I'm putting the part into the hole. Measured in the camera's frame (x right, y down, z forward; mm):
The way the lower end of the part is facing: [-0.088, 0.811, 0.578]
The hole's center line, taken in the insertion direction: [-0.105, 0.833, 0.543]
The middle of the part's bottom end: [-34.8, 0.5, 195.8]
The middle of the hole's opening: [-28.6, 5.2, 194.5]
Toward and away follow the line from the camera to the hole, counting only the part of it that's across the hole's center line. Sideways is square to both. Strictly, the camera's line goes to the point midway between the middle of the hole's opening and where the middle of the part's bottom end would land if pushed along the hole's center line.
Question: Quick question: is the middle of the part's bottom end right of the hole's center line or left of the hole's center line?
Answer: Left

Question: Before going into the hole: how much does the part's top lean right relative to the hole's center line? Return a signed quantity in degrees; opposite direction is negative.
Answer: -1

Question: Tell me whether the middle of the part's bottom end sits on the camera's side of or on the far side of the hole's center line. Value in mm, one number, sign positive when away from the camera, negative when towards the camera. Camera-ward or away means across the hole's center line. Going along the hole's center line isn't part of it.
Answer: 4.5

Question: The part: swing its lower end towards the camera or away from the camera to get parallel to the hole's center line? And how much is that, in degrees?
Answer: Towards, 2°
